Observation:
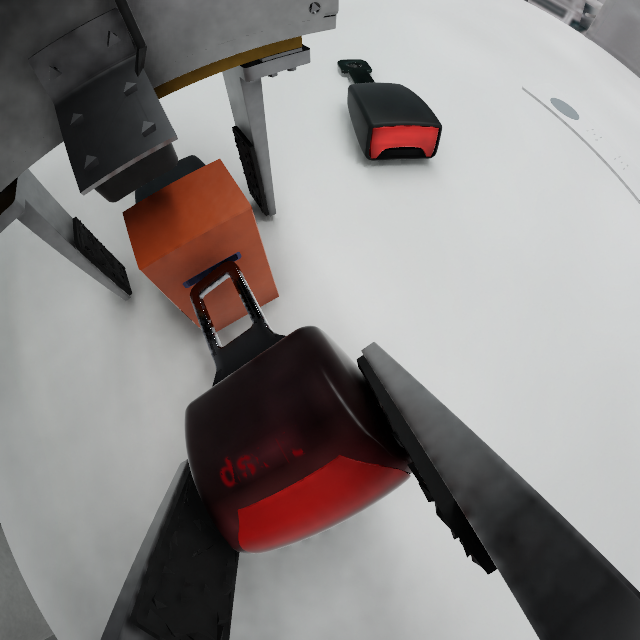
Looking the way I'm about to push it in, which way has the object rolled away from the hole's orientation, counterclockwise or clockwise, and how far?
Counterclockwise, 13°.
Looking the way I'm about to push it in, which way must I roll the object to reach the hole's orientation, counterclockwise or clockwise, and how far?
Clockwise, 13°.
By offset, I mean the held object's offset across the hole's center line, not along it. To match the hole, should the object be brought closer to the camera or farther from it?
Farther
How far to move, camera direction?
5 mm away from the camera.
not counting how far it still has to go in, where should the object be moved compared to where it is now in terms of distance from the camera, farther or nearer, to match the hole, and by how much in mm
farther, 5 mm
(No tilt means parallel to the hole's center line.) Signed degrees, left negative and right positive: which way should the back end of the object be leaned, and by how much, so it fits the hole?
+2°
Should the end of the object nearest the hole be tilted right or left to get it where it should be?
left
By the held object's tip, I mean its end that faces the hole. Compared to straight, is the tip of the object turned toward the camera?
No
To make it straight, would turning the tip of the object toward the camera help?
Yes
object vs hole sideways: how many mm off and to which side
1 mm, left
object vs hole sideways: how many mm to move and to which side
1 mm, right
